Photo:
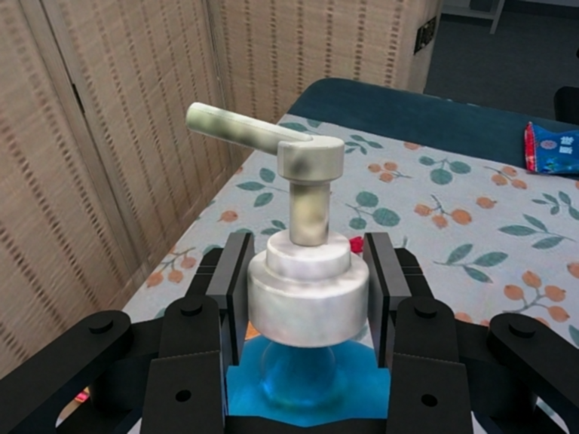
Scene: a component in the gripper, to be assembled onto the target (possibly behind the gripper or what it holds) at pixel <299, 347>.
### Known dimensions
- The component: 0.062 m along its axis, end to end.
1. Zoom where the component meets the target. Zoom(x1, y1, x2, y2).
zoom(160, 104, 490, 434)
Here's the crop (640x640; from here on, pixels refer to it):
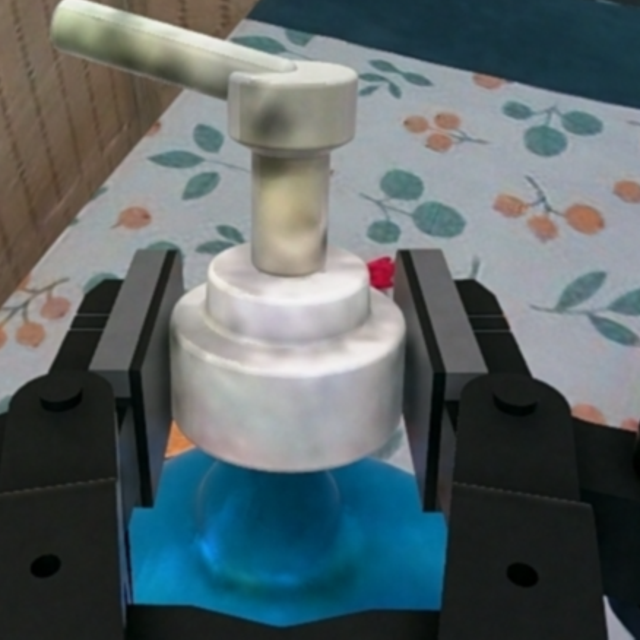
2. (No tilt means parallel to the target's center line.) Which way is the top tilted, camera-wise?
Away from the camera.
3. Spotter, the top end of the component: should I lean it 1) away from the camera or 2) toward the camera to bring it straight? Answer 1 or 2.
2
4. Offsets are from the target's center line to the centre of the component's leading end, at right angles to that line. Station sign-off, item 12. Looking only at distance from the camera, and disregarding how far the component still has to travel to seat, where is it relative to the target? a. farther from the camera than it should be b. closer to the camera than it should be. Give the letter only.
b
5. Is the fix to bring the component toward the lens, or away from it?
Away from the lens, 11.2 mm.
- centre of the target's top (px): (270, 473)
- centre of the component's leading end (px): (285, 406)
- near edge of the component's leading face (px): (282, 476)
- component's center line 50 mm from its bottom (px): (292, 92)
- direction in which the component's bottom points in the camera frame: [-0.01, 0.94, 0.33]
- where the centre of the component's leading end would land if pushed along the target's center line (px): (279, 527)
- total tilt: 24.7°
